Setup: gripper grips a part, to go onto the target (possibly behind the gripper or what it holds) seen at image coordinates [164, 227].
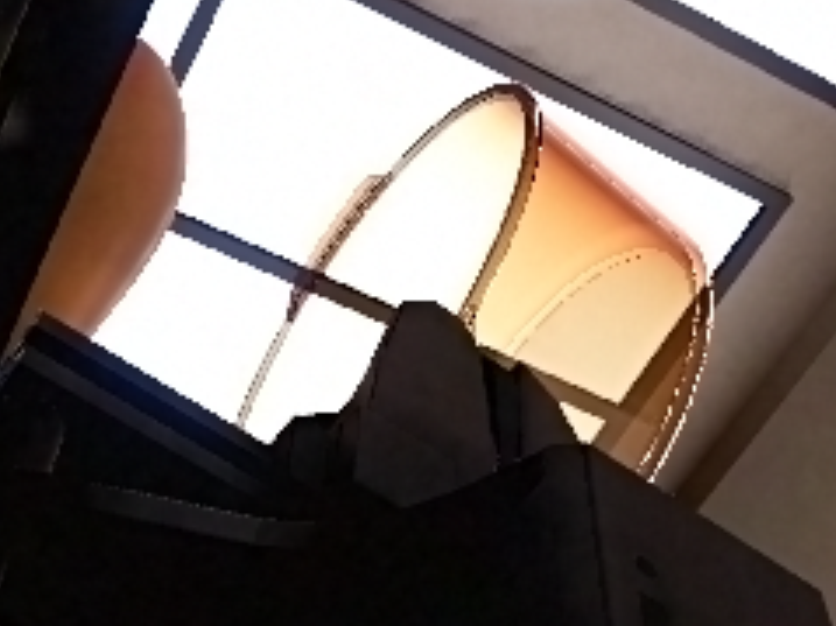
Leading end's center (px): (359, 312)
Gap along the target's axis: 34.3 mm
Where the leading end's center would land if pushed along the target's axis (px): (156, 223)
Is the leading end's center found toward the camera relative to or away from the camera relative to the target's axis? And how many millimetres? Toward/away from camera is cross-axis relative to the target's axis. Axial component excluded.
Unclear from this view: probably between 3.0 mm toward and 13.0 mm away. I'd look again from closer, or from another side.
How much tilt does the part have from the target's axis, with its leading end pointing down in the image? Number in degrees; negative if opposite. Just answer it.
-9
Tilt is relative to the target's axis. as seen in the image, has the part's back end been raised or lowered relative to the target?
it's been lowered.
